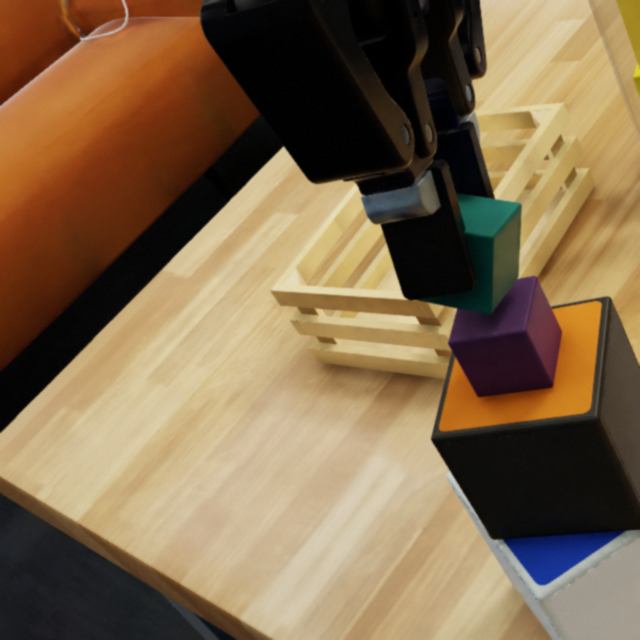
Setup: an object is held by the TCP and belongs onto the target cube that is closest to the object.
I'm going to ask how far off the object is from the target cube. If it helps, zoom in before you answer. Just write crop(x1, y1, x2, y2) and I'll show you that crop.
crop(370, 180, 610, 420)
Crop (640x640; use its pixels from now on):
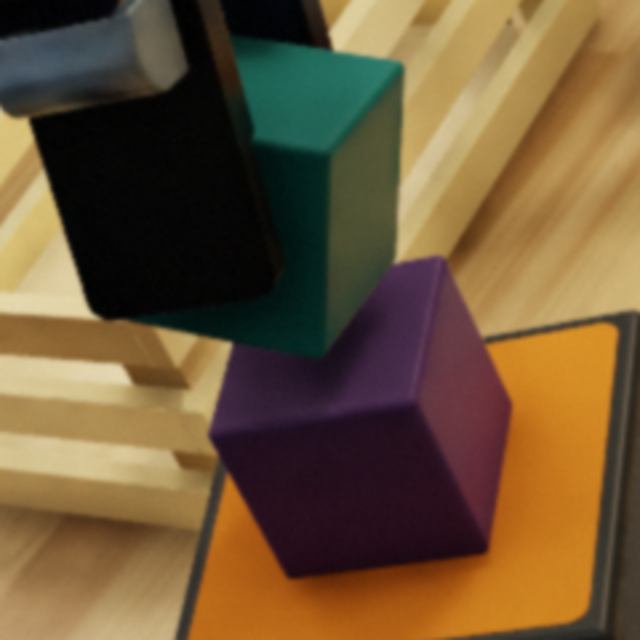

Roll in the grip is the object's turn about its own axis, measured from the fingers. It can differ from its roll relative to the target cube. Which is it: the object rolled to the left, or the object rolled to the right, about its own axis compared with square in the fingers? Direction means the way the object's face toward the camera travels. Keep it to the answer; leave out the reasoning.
left

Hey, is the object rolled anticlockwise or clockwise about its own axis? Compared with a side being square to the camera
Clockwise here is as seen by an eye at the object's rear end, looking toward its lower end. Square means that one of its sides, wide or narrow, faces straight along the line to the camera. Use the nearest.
clockwise

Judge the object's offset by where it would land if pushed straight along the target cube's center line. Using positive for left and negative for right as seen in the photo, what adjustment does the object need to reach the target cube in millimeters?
-4 mm

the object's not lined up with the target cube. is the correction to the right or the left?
to the right

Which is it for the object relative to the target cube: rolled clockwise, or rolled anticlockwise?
clockwise

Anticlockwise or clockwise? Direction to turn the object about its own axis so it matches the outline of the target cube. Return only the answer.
anticlockwise

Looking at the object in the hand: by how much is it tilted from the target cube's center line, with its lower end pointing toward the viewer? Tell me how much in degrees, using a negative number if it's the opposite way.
3.6

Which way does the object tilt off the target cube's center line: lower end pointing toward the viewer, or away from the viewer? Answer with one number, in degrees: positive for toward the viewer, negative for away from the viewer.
3.6

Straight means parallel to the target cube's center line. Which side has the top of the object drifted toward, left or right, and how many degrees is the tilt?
Right, 24.5°

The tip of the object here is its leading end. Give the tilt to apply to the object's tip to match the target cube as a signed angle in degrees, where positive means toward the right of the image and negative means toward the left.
+24.5°
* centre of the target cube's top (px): (324, 342)
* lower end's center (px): (254, 291)
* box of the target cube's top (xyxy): [202, 249, 445, 436]
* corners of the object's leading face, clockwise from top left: (192, 224), (398, 262), (321, 364), (106, 320)
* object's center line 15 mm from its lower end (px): (256, 171)
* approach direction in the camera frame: [0.45, 0.71, 0.54]
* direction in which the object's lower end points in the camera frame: [0.06, 0.86, 0.50]
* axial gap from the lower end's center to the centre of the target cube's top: 11 mm
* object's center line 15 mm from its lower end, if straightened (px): (202, 191)
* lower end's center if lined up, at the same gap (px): (290, 275)
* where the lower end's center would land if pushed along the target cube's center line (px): (288, 357)
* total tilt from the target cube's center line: 24.7°
